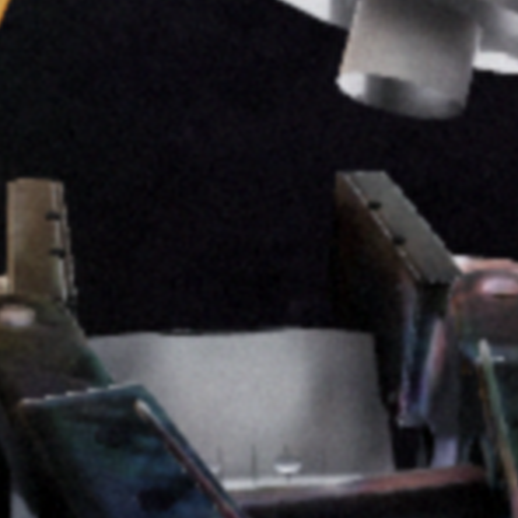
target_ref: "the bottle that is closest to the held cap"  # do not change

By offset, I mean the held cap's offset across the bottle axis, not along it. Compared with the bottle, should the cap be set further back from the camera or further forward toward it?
Further forward

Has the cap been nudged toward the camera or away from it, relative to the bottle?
Away from it

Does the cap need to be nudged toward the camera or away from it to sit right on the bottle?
Toward it

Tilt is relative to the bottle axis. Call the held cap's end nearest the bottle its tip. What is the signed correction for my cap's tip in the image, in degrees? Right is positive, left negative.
21°

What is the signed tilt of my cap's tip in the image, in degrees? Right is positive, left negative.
-21°

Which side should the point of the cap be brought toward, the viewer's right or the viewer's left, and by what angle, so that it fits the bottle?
The viewer's right, 21°

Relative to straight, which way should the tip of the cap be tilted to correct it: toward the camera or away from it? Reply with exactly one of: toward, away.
toward

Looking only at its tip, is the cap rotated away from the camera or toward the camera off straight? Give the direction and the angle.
Away from the camera, 15°

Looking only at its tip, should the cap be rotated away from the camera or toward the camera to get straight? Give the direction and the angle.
Toward the camera, 15°

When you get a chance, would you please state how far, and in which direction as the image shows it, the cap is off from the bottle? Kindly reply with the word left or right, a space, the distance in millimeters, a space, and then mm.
left 15.1 mm

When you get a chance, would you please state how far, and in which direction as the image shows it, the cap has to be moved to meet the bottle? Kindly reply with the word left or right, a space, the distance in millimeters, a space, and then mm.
right 15.1 mm

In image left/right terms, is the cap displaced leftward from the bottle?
Yes
